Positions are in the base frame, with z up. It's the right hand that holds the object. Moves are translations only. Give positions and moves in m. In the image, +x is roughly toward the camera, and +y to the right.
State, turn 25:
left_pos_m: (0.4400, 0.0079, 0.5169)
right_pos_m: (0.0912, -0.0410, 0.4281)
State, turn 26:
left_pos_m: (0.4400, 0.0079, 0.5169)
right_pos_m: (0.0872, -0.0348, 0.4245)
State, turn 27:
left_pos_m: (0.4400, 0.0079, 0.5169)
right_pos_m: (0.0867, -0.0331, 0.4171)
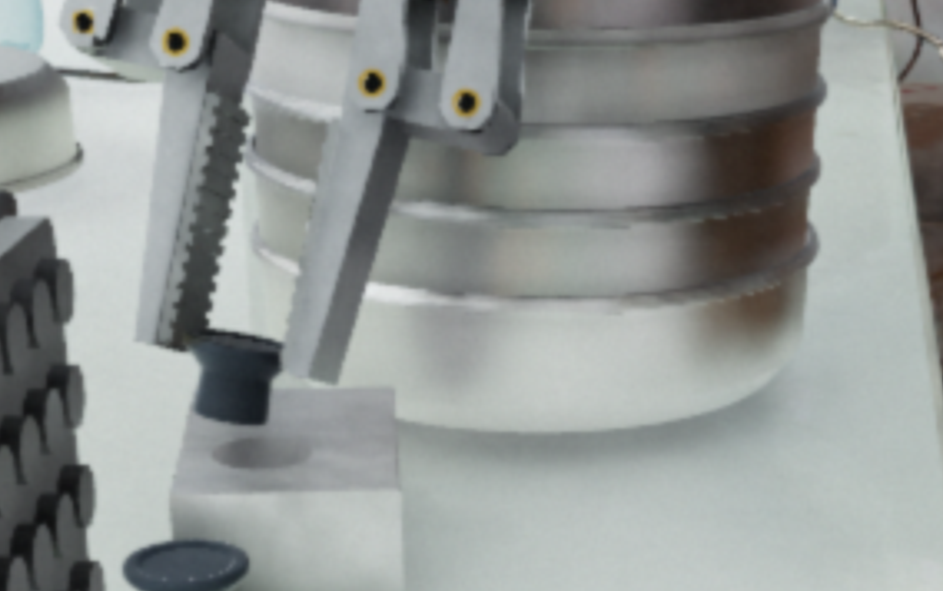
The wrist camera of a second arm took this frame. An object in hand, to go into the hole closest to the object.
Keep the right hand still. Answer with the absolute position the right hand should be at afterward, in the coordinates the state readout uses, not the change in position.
(0.0867, -0.0331, 0.4171)
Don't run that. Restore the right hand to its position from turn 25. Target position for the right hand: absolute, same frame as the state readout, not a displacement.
(0.0912, -0.0410, 0.4281)
